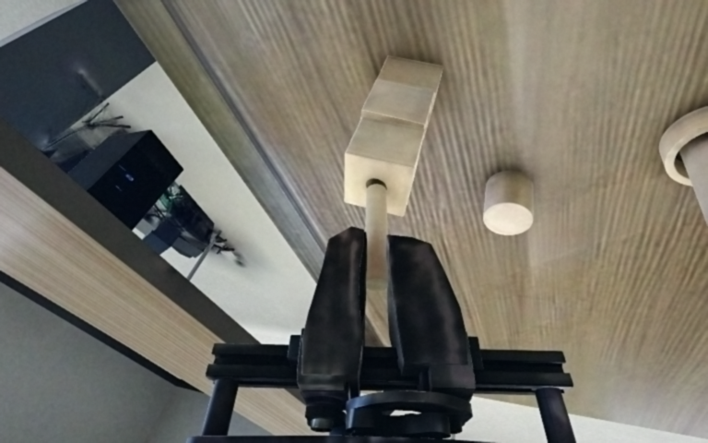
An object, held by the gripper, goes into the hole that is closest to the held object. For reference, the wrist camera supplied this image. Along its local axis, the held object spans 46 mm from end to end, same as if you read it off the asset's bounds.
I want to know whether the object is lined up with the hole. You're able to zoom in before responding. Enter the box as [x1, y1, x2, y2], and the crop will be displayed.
[320, 150, 420, 250]
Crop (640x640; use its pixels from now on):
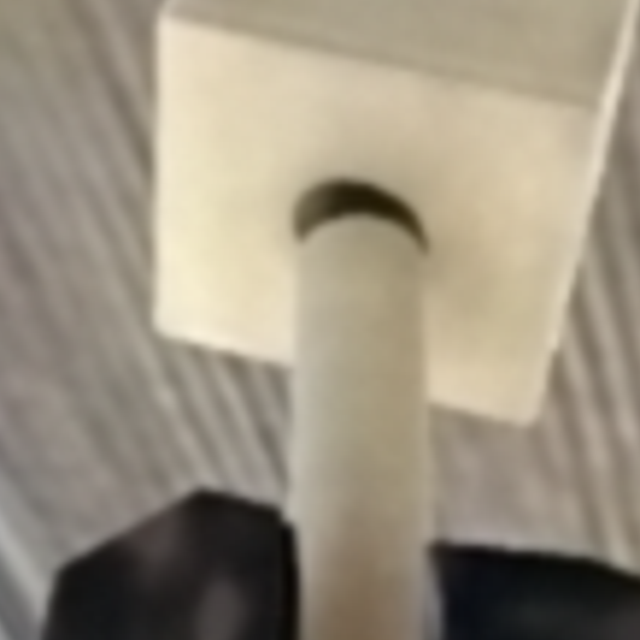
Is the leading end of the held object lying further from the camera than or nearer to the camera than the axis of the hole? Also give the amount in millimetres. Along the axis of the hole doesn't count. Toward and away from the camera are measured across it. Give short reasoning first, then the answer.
Leading end at (359, 259), hole at (359, 233)
Gap along the axis ≈ 2.6 mm
Pushed straight in, it lands at (368, 232)
Its miss has a component of 4.7 px nearer to the camera
Scale that way ≈ 10.33 px/mm
Offset = 4.7 / 10.33 = 0.5 mm
So: Nearer, 0.5 mm
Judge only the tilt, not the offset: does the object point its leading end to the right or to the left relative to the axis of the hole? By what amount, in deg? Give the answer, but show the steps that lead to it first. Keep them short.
Leading end at (359, 259)
30 mm back along its center line: (361, 620)
If it were straight, that would be at (235, 611)
The difference has a component of 121.6 px to the right
At about 16.94 px/mm, that's 121.6 / 16.94 = 7.2 mm
Its back end leans asin(7.2 / 30) = 14° that way, so its leading end points to the left
So: Left, 14°
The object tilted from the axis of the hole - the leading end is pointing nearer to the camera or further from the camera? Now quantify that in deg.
Further, 4°
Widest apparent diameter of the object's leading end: 128 px
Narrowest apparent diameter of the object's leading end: 92 px
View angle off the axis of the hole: 46°
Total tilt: 14°
